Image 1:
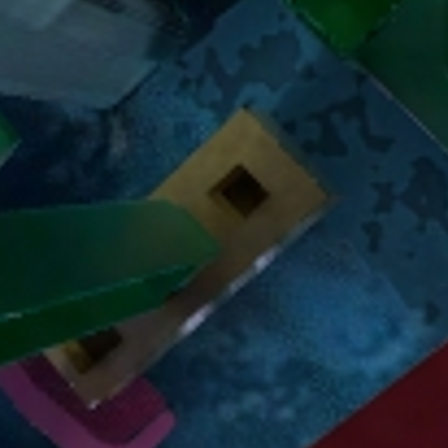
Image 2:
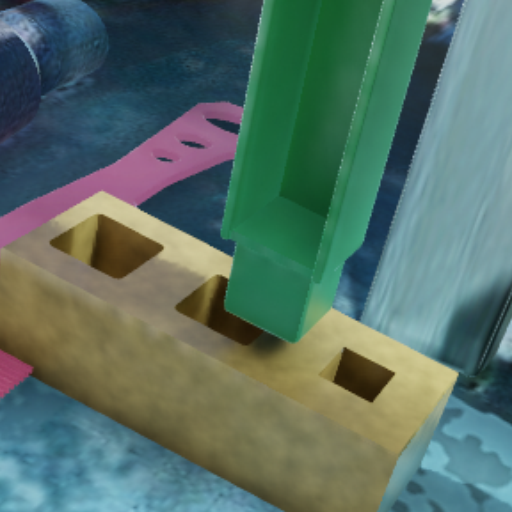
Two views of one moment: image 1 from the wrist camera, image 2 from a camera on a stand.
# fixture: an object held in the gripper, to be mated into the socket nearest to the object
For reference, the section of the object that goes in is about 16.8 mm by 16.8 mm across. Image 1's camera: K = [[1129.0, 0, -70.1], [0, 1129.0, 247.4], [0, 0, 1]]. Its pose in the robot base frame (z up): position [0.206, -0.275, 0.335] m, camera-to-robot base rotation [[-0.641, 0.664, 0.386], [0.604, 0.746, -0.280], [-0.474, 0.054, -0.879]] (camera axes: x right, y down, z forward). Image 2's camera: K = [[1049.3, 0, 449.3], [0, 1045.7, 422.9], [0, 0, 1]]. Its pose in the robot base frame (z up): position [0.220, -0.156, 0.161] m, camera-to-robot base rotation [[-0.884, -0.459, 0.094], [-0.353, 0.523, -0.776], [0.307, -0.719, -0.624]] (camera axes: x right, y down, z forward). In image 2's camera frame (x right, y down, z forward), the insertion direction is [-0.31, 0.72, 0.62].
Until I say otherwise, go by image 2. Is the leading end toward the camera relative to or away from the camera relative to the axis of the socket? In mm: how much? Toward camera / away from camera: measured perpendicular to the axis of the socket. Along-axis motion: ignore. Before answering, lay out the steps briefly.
Image 2: leading end at (277, 310), socket at (231, 308)
Image 1: leading end at (181, 246), socket at (158, 267)
Let g be the gap along the axis, d the offset away from image 2's camera, and s the offset to the right in image 2
s ≈ 9.1 mm
In image 2 it looks 1.8 mm out along the axis: 0.81 g + 0.59 d - 0.02 s = 1.8
In image 1 it looks -4.1 mm across the axis (down is positive): -0.64 d - 0.77 s = -4.1
Solving: g = 5.8 mm, d = -4.5 mm
Final answer: toward, 4.5 mm

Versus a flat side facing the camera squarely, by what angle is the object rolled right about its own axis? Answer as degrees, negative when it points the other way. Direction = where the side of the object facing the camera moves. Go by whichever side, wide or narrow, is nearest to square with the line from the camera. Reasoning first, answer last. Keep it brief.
Across its leading end, its midline runs from (241, 292) to (314, 329)
Square to the camera, that would run from (236, 300) to (318, 321)
So it's rolled about 21° left
Final answer: -21

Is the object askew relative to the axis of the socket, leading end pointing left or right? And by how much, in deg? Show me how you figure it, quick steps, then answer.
Leading end at (277, 310)
50 mm back along its center line: (332, 81)
If it were straight, that would be at (337, 83)
The difference has a component of 4.8 px left
At about 5.92 px/mm, that's 4.8 / 5.92 = 0.8 mm
Its tail end leans asin(0.8 / 50) = 1° that way, so its leading end points right
Final answer: right, 1°
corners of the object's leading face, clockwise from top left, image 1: (138, 244), (182, 202), (225, 249), (179, 290)
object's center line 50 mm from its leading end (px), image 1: (119, 261)
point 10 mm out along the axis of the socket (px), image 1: (147, 270)
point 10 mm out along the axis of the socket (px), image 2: (240, 269)
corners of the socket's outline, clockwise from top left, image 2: (171, 308), (217, 272), (287, 309), (246, 347)
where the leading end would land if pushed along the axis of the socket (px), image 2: (272, 333)
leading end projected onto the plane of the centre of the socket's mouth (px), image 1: (187, 245)
